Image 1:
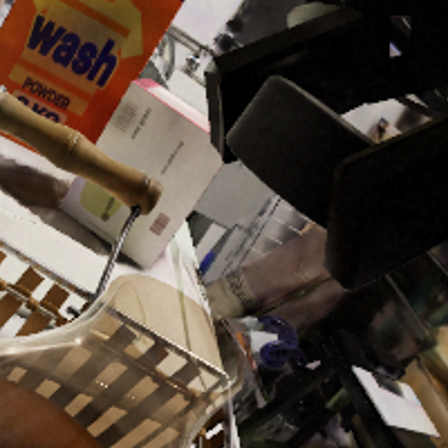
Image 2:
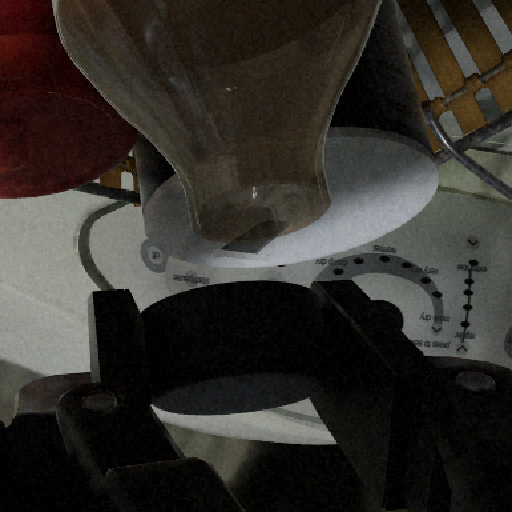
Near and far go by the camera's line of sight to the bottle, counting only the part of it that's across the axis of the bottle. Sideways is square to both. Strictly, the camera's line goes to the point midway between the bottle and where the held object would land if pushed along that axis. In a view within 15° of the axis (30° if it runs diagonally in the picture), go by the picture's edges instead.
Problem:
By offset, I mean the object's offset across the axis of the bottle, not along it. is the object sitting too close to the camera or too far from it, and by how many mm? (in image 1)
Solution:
too far from the camera, 20 mm
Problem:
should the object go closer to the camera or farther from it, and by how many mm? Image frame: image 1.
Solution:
closer to the camera, 20 mm
